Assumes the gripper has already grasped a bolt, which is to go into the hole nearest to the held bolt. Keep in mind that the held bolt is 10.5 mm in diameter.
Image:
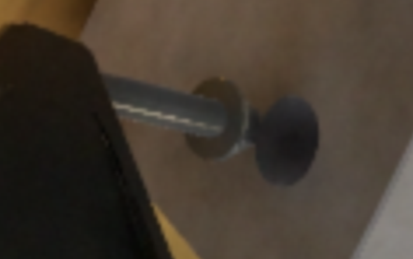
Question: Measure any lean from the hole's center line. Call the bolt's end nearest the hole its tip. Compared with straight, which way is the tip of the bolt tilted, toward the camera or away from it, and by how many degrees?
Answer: Away from the camera, 10°

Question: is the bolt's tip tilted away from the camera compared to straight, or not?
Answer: yes

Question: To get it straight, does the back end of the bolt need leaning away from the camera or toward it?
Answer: Away from the camera

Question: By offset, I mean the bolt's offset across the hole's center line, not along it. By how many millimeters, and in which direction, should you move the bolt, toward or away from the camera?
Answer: 5.7 mm toward the camera

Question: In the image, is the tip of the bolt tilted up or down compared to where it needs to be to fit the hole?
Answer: up

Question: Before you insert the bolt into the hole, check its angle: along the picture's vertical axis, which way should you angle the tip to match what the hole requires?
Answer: Down
